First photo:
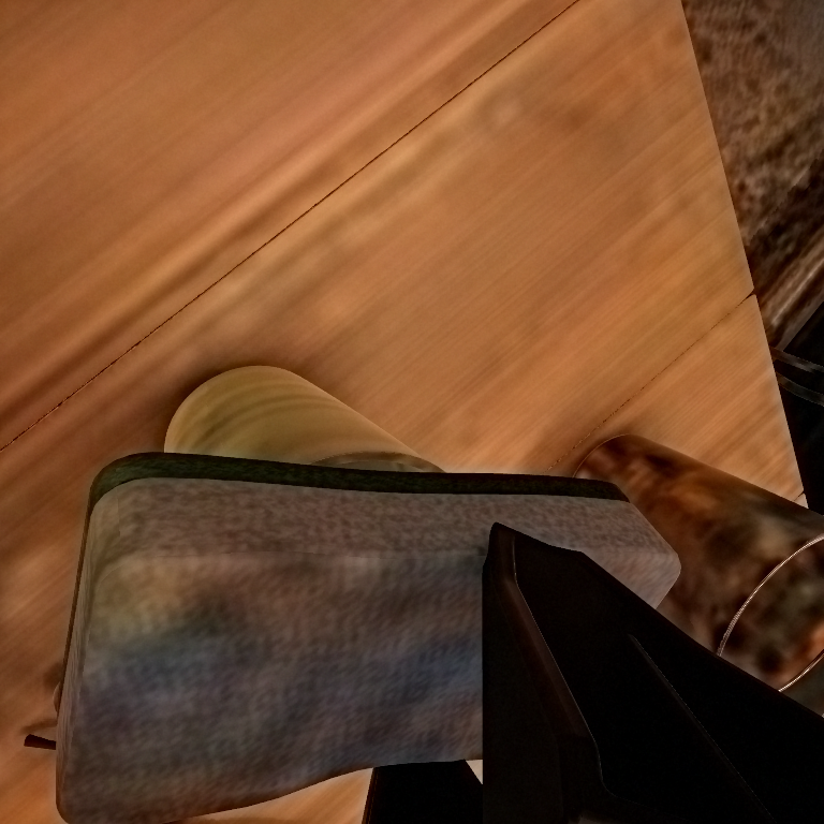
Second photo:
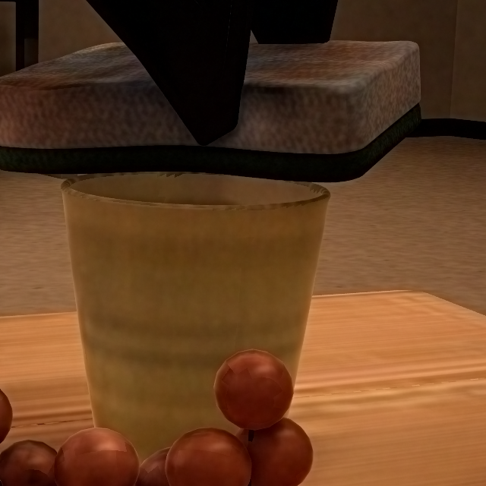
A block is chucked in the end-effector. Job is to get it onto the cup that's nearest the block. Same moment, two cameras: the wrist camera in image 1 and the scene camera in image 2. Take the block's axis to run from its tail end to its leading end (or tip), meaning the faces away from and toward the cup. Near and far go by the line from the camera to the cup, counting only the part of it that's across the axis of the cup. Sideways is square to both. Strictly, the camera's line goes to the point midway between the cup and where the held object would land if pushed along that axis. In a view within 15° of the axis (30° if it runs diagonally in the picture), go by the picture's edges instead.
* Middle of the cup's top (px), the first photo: (340, 598)
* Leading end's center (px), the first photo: (362, 590)
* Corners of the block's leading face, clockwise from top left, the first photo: (98, 443), (631, 474), (511, 673), (54, 722)
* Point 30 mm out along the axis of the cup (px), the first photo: (395, 691)
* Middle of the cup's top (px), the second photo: (196, 185)
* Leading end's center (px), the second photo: (208, 146)
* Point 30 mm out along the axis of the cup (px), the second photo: (199, 79)
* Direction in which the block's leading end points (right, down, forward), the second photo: [0.08, 0.95, 0.31]
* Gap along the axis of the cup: 10.2 mm
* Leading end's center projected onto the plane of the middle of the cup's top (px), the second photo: (207, 181)
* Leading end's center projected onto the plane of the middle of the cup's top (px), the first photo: (345, 562)

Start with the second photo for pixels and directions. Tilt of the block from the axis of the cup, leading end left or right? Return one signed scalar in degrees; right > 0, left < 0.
7

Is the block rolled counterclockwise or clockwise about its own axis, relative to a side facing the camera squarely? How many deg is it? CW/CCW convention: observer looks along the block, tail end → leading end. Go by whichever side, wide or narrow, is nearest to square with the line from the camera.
Clockwise, 27 degrees

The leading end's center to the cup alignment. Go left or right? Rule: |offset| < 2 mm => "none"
Left

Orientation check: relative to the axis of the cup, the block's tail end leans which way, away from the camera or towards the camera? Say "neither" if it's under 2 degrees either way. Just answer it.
Towards

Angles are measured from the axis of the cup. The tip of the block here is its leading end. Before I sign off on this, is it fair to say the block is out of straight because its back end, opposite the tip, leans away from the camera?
No

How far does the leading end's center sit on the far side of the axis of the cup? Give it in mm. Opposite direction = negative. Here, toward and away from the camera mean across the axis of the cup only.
9.7

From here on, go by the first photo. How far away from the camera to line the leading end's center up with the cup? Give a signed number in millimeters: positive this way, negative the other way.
8.9

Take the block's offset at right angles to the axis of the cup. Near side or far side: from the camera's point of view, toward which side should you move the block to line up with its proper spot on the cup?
Far side
